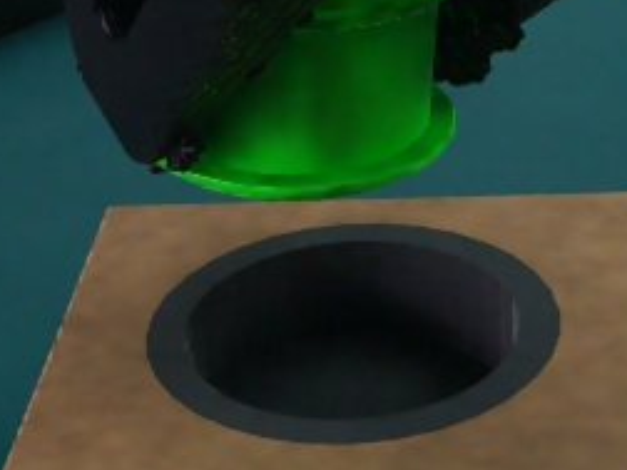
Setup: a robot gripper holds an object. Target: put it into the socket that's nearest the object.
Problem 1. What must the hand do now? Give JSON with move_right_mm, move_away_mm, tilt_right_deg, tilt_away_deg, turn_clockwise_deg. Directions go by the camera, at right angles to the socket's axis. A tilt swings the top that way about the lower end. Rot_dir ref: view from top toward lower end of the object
{"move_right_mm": 4.7, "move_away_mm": -8.2, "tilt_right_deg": -6, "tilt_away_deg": 1, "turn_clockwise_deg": 0}
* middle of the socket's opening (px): [347, 323]
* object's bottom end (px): [290, 133]
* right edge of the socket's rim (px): [518, 310]
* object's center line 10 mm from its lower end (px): [292, 47]
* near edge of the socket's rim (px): [356, 419]
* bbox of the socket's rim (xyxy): [184, 240, 518, 419]
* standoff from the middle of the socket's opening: 19.8 mm
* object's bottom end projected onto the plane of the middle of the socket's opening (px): [302, 288]
